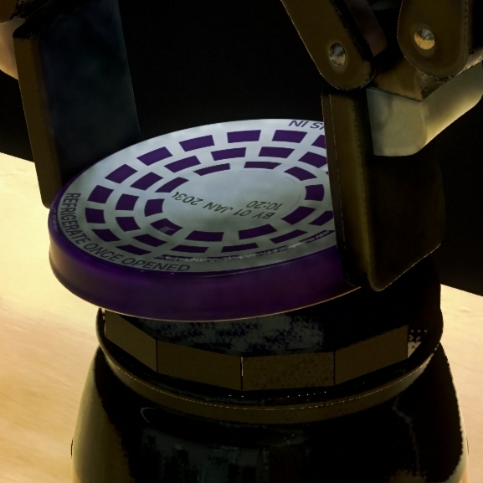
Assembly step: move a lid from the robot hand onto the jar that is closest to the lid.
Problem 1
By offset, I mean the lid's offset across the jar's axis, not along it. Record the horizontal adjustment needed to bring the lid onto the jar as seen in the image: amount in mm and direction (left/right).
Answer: 5 mm right
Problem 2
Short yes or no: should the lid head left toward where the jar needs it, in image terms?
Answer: No
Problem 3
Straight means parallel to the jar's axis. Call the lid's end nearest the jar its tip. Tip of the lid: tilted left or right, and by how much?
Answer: Right by 6°
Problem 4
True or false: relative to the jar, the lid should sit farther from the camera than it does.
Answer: False
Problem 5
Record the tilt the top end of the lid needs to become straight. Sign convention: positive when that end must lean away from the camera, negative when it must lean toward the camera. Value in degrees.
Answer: -2°
